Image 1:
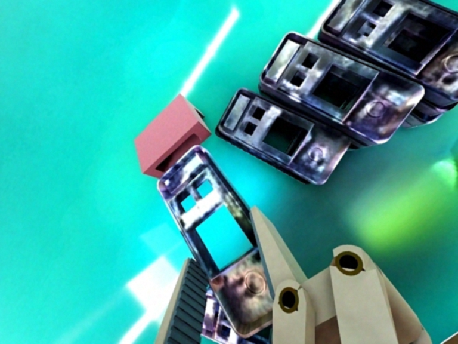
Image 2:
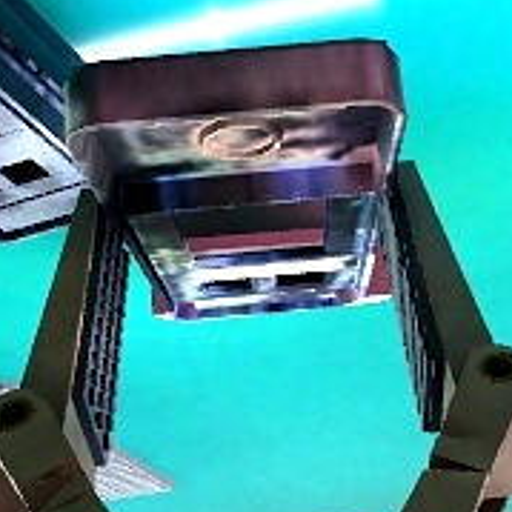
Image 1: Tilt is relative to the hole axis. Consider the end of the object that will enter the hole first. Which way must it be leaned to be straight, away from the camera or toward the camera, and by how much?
Away from the camera, 10°
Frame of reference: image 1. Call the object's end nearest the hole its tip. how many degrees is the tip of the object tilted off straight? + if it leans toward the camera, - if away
+10°
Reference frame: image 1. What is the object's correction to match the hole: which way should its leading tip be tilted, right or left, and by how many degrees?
Right, 8 degrees
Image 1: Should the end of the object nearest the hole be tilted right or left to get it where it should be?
right
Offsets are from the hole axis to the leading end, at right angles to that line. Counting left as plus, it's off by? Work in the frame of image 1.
3 mm
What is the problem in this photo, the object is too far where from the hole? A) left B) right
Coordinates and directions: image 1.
A
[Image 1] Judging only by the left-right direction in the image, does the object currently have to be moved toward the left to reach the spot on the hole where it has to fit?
No
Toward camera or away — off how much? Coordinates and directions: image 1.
11 mm toward the camera.
